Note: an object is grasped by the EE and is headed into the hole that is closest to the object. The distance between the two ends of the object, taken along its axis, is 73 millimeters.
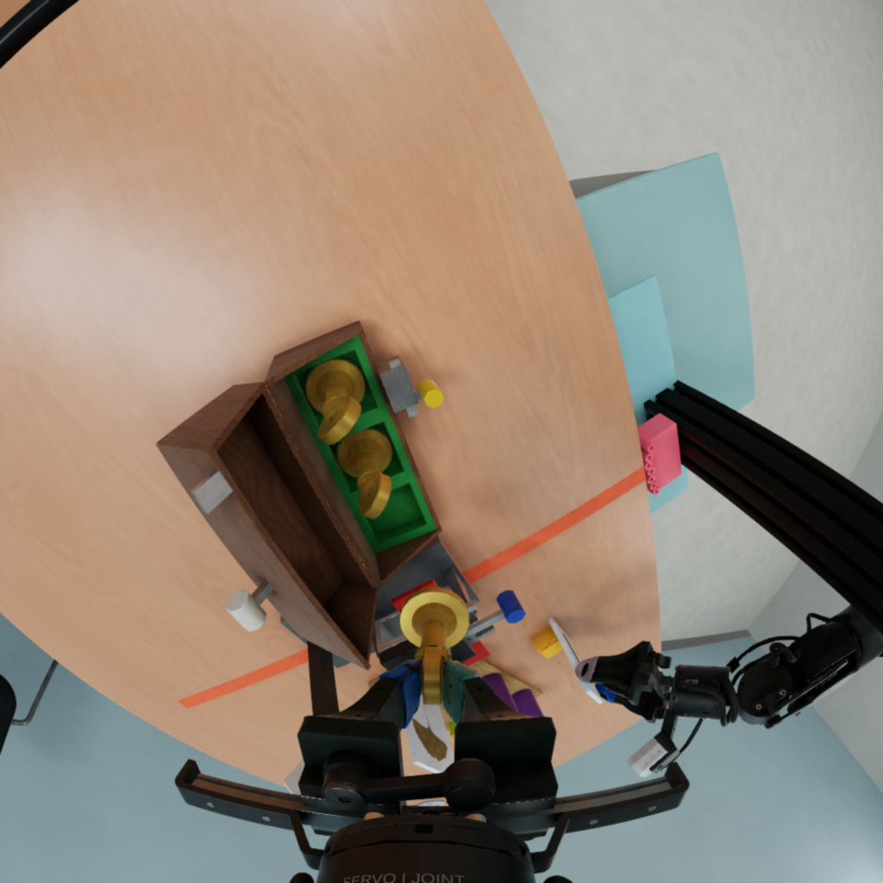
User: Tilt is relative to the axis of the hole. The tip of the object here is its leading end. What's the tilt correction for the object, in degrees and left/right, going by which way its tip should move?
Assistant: 10° left
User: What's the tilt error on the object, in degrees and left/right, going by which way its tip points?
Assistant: 10° right
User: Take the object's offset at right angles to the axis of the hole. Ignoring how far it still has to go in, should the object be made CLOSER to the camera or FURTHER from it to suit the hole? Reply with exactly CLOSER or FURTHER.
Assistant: CLOSER
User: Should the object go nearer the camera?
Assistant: Yes
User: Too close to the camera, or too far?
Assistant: Too far.
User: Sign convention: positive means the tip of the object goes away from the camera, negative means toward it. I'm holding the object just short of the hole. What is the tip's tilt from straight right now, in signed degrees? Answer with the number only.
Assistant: 25
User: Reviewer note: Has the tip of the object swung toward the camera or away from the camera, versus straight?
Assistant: The tip has swung 25° away from the camera.
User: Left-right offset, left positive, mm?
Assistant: -6.0 mm
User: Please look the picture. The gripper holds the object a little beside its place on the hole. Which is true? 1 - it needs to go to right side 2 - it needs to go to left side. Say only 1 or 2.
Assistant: 2
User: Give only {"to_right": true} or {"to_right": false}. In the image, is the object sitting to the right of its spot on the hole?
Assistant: {"to_right": true}
